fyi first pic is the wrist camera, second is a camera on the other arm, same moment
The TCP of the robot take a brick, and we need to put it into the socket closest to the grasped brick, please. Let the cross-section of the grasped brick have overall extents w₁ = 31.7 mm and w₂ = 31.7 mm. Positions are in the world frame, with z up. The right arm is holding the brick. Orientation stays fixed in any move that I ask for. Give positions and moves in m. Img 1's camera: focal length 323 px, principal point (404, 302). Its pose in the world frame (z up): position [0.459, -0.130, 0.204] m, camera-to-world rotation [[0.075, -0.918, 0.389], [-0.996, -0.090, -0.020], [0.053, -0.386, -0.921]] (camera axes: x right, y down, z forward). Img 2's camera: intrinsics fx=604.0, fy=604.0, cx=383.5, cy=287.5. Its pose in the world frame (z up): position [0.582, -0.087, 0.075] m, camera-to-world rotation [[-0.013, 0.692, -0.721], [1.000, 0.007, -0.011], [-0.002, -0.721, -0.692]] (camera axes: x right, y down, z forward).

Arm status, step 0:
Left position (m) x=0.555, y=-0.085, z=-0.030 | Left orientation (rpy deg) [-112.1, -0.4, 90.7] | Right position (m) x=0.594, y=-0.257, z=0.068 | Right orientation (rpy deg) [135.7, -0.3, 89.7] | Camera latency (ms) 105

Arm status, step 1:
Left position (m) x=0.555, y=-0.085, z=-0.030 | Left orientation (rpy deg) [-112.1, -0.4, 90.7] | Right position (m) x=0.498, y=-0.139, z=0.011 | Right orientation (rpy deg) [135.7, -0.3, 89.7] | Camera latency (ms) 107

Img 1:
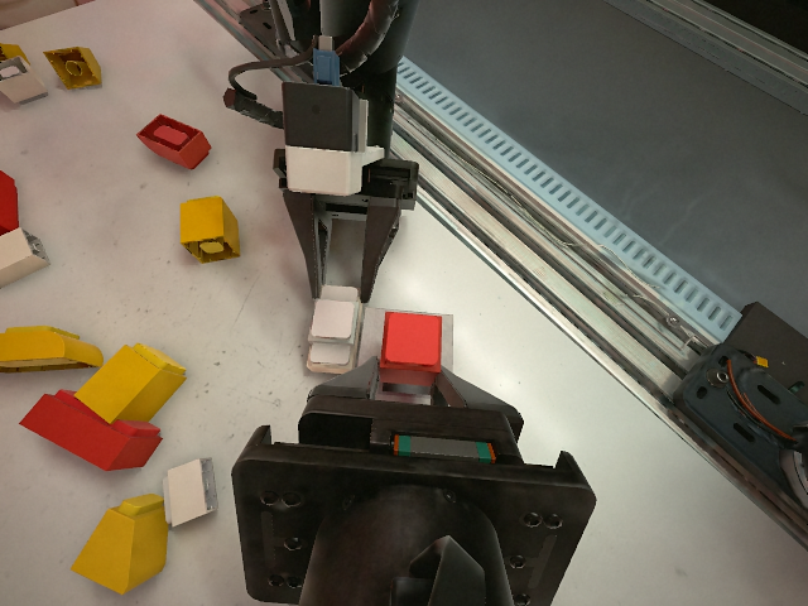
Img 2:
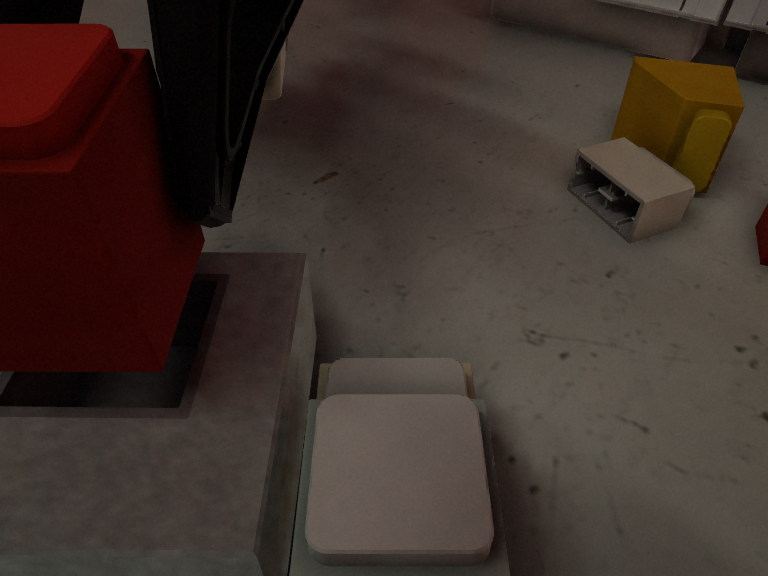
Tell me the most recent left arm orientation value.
[-112.1, -0.4, 90.7]

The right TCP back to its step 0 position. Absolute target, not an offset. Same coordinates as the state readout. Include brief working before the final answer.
Now at x=0.498, y=-0.139, z=0.011
Move by x=0.096, y=-0.118, z=0.057
x: 0.498 + 0.096 = 0.594
y: -0.139 - 0.118 = -0.257
z: 0.011 + 0.057 = 0.068
Final answer: x=0.594, y=-0.257, z=0.068

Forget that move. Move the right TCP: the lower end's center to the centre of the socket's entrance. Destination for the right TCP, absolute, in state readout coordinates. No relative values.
x=0.495, y=-0.141, z=-0.002
